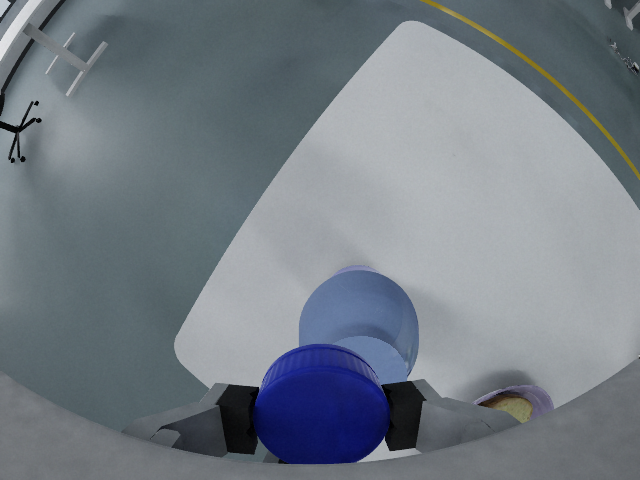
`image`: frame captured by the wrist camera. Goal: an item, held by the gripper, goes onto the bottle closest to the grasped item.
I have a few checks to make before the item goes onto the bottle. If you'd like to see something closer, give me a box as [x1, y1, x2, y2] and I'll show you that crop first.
[170, 170, 470, 470]
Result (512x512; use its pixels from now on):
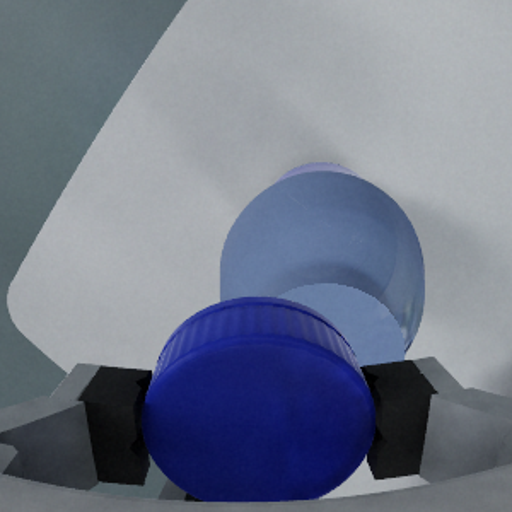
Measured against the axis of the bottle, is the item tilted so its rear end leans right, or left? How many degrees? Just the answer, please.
Right, 8°
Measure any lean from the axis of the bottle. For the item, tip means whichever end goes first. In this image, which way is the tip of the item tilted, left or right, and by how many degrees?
Left, 8 degrees
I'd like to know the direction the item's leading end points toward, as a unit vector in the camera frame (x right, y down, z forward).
[-0.01, 0.04, 1.00]
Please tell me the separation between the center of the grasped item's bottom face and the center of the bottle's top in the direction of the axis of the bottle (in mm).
8.9 mm
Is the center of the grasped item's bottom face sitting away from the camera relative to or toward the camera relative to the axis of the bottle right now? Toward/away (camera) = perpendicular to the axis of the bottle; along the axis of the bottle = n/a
Away
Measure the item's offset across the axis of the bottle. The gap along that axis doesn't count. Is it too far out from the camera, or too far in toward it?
Too far out from the camera, 3.8 mm.
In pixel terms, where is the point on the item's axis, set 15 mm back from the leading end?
[258, 428]
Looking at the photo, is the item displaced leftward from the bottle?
Yes
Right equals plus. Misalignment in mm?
-13.3 mm
